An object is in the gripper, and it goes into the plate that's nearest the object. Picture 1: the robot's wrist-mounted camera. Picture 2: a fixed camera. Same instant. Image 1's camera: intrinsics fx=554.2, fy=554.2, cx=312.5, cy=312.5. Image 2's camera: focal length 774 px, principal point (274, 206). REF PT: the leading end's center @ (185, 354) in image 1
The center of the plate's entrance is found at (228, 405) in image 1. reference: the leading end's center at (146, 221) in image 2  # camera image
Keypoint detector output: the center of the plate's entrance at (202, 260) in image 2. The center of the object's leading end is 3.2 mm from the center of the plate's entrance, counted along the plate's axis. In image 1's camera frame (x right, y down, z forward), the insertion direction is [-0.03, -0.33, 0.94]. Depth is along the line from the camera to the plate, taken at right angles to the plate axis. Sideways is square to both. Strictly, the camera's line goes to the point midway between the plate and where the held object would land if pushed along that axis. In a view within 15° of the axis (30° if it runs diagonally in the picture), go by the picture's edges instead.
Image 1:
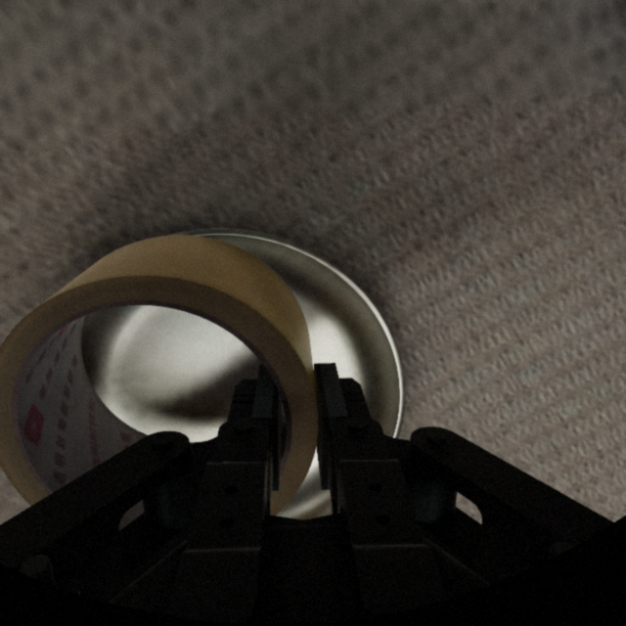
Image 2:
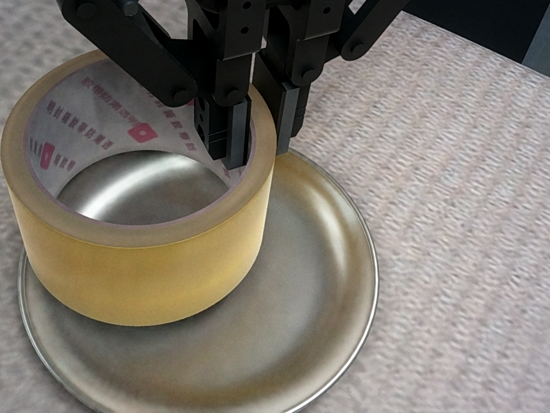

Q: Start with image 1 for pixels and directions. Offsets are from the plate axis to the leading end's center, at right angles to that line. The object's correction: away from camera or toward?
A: Away from the camera.

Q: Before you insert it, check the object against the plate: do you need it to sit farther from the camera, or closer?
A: Farther

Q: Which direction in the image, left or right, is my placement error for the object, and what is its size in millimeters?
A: Left, 21.5 mm

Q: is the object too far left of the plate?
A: yes

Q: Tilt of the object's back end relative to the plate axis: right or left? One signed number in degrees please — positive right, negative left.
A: 1
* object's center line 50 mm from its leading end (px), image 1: (155, 425)
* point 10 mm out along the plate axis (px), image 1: (225, 418)
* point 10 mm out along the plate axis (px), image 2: (202, 246)
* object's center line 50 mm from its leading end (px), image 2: (142, 138)
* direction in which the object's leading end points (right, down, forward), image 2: [-0.10, 0.59, 0.80]
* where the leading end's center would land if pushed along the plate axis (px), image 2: (146, 226)
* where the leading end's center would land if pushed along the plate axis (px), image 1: (186, 351)

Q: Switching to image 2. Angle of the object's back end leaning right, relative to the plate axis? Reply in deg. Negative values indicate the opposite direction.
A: 1

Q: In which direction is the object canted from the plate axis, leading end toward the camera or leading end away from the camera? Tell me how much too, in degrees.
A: toward, 1°

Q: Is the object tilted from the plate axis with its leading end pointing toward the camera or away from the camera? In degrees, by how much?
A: toward, 1°
